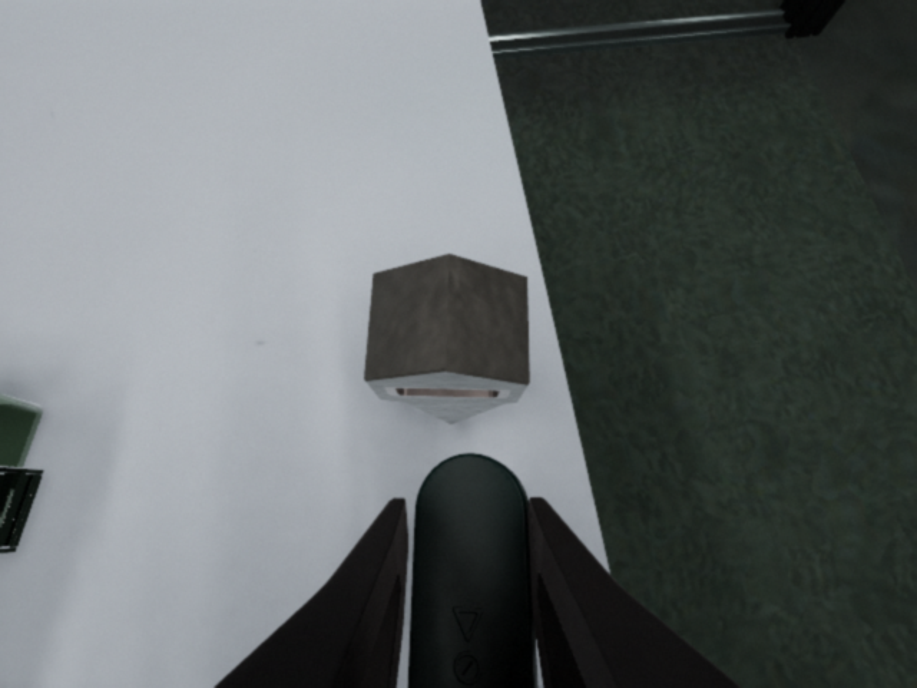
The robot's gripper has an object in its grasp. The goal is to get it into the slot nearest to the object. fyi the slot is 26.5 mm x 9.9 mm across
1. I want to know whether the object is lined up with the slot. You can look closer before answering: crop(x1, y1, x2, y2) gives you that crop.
crop(160, 168, 680, 688)
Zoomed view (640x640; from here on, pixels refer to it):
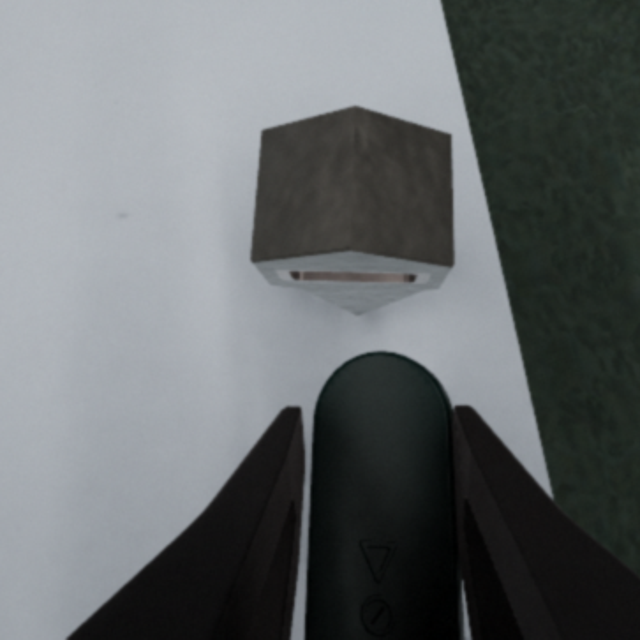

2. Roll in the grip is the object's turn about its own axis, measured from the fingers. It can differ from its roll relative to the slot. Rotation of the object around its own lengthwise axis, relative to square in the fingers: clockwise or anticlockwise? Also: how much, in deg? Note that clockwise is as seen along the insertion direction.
anticlockwise, 14.8°

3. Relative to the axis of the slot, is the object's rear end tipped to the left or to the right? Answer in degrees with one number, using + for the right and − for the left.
0.7

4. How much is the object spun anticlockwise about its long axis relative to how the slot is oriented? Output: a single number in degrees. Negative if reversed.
15.2

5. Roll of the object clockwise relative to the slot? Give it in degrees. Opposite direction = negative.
-15.2

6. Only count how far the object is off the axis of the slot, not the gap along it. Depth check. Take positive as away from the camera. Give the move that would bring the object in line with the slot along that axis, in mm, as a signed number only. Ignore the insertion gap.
+5

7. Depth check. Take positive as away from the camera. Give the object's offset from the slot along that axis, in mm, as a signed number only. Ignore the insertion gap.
-5

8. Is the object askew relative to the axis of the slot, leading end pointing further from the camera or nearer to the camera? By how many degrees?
further, 1.6°

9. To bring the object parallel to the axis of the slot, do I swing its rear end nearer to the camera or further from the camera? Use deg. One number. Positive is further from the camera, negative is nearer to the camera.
1.6

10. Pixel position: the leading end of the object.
(384, 353)

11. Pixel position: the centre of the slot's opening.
(353, 277)

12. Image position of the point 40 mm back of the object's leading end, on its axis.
(383, 590)

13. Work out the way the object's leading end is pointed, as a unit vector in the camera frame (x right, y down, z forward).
[0.01, -0.94, 0.33]

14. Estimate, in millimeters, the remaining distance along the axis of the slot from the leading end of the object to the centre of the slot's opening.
16 mm

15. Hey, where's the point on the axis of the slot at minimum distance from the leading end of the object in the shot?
(350, 354)

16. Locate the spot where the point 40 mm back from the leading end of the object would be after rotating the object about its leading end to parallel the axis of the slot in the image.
(380, 588)

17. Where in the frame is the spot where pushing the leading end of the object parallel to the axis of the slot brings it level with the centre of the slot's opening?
(385, 272)
